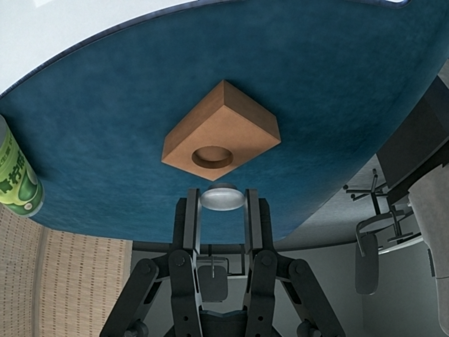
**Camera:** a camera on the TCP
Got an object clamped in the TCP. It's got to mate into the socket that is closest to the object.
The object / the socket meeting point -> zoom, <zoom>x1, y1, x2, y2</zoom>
<zoom>160, 120, 280, 240</zoom>
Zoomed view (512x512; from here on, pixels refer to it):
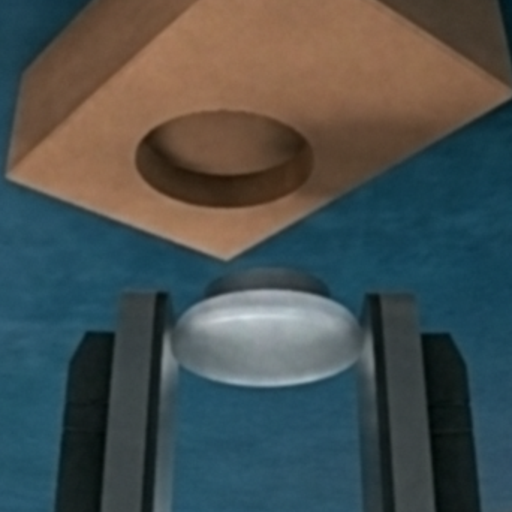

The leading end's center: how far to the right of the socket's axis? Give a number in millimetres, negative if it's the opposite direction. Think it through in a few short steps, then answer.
Leading end at (266, 296), socket at (224, 163)
Gap along the axis ≈ 25.2 mm
Pushed straight in, it lands at (265, 155)
Its miss has a component of 40.7 px to the right
Scale that way ≈ 6.1 px/mm
Offset = 40.7 / 6.1 = 6.7 mm
=> 6.7

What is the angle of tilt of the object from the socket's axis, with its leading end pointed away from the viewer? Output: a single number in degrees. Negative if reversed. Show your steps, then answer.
If it were straight, the object would be seen about 65° from end-on
It's seen about 65° from end-on
Its tail end leans 65 - 65 = 0°
=> 0

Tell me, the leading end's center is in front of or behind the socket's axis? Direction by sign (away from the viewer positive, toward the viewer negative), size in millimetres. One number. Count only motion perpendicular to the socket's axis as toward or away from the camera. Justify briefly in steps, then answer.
Leading end at (266, 296), socket at (224, 163)
Gap along the axis ≈ 25.2 mm
Pushed straight in, it lands at (265, 155)
Its miss has a component of 7.6 px toward the viewer
Scale that way ≈ 3.34 px/mm
Offset = 7.6 / 3.34 = 2.3 mm
=> -2.3

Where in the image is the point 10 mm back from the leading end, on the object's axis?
(267, 359)

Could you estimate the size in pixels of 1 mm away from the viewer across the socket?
3.3

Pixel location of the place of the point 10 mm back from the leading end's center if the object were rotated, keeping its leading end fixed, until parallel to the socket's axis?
(267, 359)

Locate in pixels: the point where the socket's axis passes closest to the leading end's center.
(222, 303)
